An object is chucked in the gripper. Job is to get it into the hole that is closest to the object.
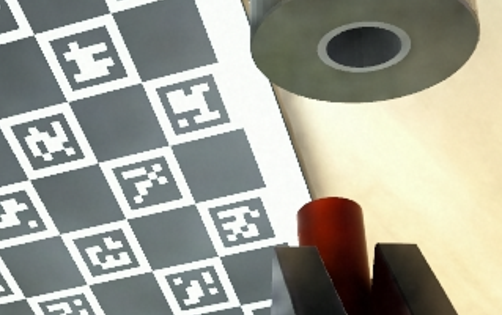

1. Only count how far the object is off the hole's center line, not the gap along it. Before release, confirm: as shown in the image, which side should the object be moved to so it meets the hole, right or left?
Right
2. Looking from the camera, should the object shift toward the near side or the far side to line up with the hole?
Near side
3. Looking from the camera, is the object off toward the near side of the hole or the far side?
Far side
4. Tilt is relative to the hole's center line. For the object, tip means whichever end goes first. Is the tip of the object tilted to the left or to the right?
The tip is tilted to the left.
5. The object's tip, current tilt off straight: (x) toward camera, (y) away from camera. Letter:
y
